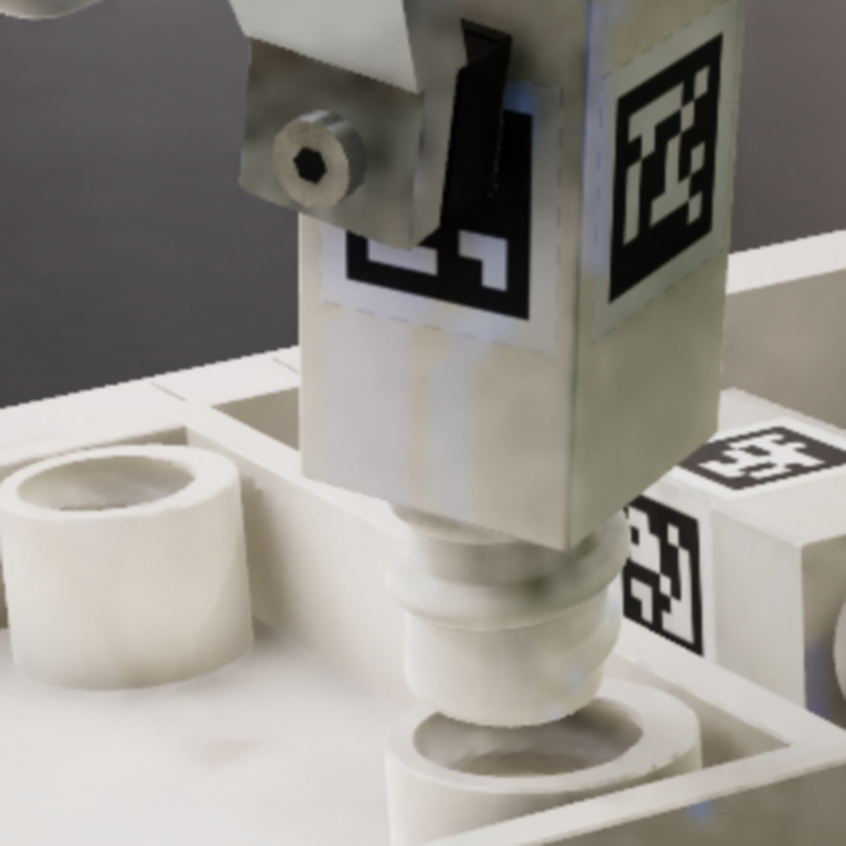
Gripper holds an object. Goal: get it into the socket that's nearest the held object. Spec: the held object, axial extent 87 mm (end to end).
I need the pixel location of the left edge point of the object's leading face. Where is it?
[404, 681]
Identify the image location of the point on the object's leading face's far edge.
[502, 633]
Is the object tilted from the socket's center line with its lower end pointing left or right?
left
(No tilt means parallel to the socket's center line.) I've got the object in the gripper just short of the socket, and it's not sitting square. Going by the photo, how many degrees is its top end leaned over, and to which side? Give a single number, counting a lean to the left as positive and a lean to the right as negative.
-4°
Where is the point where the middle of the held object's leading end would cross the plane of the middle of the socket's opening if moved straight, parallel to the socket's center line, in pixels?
[507, 746]
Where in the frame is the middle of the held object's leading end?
[503, 681]
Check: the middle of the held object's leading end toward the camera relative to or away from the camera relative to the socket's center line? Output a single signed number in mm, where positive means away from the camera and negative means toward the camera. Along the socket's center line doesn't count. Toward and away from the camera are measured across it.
-4
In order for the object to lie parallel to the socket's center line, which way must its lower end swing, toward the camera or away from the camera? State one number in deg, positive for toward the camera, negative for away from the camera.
+10
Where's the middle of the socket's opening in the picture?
[528, 731]
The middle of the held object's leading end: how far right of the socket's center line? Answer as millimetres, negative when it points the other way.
-2
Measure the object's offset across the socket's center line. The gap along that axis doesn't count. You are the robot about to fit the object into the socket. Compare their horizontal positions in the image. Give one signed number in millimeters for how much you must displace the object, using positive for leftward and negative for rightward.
-2 mm
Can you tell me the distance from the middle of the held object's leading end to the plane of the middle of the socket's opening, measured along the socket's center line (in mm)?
7 mm
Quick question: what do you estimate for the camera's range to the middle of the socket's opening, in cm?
36.2 cm
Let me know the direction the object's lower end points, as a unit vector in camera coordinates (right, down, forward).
[0.05, 0.85, 0.52]
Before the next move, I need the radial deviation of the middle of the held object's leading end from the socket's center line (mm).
4 mm
